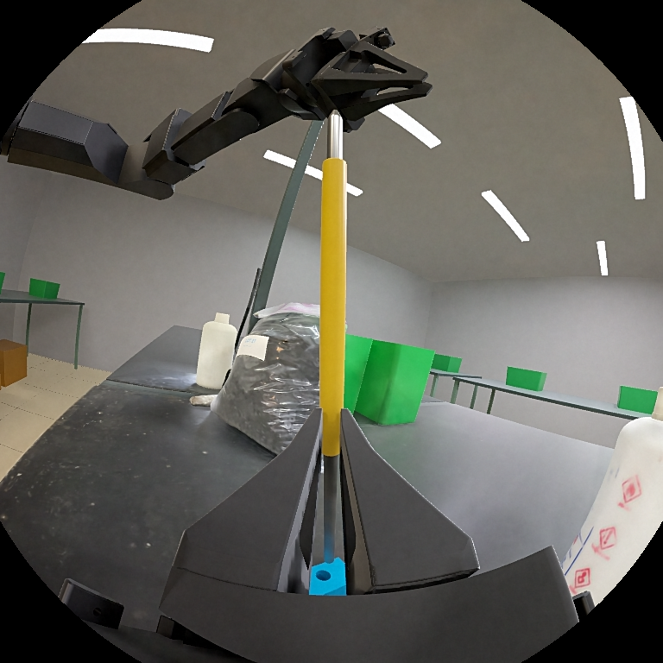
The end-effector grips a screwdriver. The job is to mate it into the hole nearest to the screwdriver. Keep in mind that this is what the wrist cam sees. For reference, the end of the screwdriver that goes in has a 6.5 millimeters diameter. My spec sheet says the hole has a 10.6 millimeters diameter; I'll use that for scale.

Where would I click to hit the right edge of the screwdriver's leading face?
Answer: (334, 561)

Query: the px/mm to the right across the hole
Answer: 1.4

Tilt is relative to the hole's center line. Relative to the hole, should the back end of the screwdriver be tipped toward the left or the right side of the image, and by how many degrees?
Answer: Toward the right side, 8 degrees

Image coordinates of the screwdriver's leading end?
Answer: (329, 560)

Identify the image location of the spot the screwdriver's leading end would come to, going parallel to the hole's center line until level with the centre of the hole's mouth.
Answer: (323, 577)

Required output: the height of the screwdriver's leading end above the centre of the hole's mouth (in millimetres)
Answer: 21

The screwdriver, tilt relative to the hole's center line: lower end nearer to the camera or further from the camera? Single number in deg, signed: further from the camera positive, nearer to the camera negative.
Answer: +10

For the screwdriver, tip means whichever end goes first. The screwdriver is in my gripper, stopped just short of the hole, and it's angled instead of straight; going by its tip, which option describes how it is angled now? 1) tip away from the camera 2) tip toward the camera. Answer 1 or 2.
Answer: 1

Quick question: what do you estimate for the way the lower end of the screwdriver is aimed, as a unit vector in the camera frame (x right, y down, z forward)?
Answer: [-0.01, 0.99, 0.13]

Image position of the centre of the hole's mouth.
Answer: (323, 575)

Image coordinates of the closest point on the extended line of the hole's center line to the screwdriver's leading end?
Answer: (328, 558)
